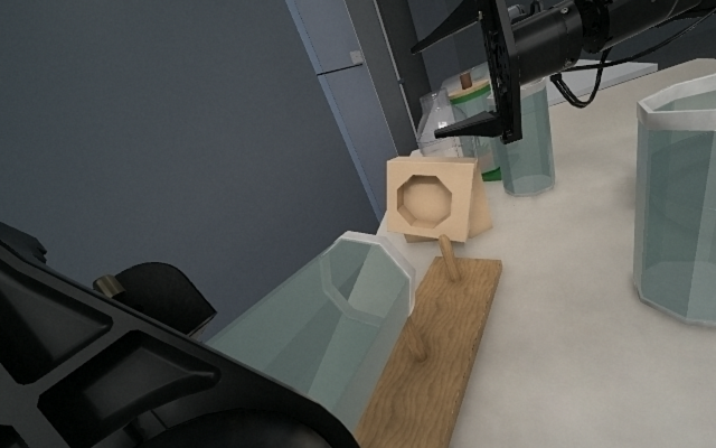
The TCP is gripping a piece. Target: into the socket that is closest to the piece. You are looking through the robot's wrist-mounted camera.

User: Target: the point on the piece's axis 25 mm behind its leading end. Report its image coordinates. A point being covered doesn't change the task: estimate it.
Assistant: (354, 294)

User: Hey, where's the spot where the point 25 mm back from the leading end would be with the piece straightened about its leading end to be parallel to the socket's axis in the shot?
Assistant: (354, 294)

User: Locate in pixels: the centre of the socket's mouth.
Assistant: (422, 202)

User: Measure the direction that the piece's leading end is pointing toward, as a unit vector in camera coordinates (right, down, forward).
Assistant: [0.45, -0.35, 0.82]

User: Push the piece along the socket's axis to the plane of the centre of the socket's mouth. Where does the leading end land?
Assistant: (426, 206)

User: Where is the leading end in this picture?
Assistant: (368, 277)

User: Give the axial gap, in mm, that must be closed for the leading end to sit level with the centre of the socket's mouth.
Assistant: Unclear from this far: probably 175 to 216 mm. A closer look would help.
